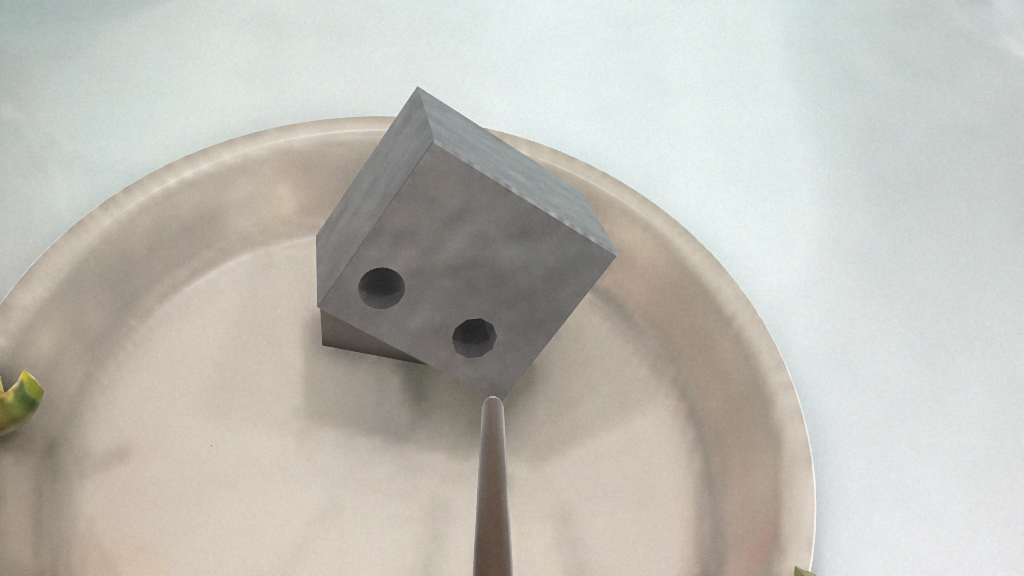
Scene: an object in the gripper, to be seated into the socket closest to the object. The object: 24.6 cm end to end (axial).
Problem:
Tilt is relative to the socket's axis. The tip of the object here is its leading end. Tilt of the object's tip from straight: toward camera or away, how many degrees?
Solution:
Away, 13°
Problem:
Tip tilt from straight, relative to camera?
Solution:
13° away from the camera.
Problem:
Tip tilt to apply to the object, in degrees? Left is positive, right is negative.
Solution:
+6°
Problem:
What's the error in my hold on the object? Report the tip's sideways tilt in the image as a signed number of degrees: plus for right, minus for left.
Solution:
6°
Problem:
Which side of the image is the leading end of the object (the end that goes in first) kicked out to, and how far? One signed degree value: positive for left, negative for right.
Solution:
-6°
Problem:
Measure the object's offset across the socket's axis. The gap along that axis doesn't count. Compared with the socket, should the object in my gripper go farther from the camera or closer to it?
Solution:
It should go closer to the camera.
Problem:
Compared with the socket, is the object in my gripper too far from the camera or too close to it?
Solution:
It's too far from the camera.
